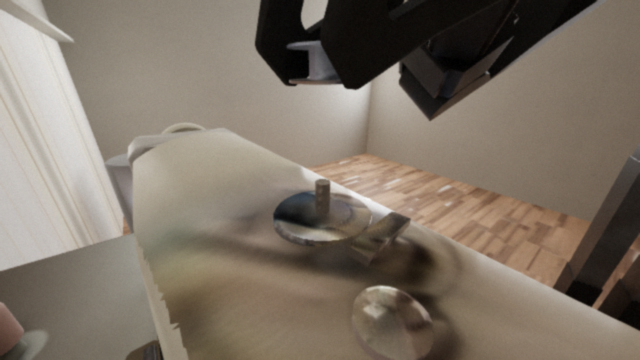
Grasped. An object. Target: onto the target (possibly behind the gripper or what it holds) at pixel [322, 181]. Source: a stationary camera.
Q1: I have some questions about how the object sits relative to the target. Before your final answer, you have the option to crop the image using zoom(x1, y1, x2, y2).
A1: zoom(230, 30, 440, 240)
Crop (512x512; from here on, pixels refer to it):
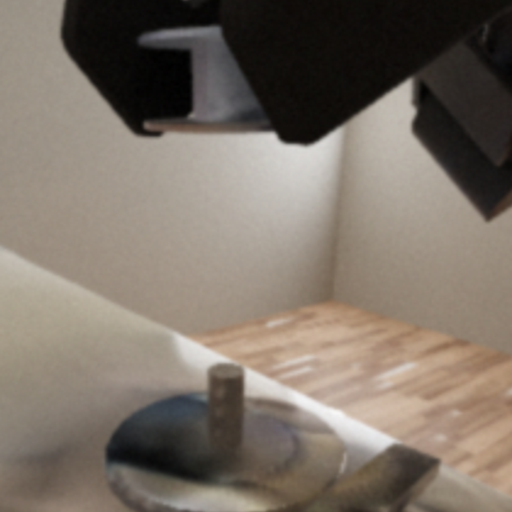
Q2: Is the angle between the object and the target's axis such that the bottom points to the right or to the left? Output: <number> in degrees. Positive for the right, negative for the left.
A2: 1.2
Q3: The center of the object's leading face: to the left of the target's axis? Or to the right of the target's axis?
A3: right
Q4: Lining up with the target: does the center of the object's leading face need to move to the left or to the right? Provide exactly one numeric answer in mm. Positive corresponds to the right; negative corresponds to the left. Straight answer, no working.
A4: -1.1
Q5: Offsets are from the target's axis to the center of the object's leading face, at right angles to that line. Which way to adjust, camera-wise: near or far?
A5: Far.
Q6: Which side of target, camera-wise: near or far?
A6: Near.
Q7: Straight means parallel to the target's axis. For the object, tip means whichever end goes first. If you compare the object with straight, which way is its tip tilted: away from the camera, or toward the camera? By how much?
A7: Away from the camera, 3.4 degrees
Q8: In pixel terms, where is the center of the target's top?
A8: (226, 370)
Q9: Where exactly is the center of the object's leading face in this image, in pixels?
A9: (238, 126)
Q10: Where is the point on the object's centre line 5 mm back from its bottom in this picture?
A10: (238, 76)
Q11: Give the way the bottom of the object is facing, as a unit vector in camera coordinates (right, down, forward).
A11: [0.01, 0.89, 0.45]
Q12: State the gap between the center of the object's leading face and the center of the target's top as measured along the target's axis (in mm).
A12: 33.2 mm
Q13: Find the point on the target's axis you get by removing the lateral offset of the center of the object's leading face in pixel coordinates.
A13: (229, 127)
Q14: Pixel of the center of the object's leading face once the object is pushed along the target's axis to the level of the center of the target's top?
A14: (233, 393)
